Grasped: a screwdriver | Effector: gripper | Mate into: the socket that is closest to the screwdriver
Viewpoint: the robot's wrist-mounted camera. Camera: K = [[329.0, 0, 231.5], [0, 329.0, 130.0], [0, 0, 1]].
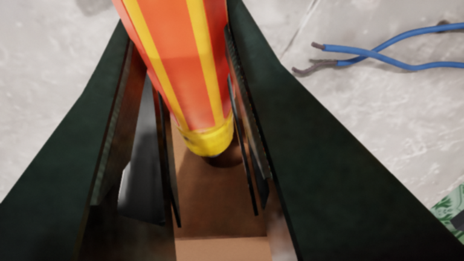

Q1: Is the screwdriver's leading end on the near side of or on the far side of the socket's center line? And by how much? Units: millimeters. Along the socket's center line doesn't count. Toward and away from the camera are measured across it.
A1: 1.3 mm to the near side
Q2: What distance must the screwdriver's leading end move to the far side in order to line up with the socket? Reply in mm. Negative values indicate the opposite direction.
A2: 1.3
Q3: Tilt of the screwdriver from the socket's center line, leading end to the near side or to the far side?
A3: far side
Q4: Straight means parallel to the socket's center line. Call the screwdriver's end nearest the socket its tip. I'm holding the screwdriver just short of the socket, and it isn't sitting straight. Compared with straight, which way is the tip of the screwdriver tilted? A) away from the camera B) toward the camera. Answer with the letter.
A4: A
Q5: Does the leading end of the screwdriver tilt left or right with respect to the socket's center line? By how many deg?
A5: 3° left
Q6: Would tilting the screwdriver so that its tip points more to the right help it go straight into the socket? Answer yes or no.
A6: yes
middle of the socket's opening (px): [226, 141]
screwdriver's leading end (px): [212, 147]
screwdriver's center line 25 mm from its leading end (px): [204, 120]
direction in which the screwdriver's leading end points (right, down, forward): [0.07, 0.44, 0.89]
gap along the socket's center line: 1.2 mm
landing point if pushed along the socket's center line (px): [213, 148]
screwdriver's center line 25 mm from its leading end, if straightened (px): [199, 112]
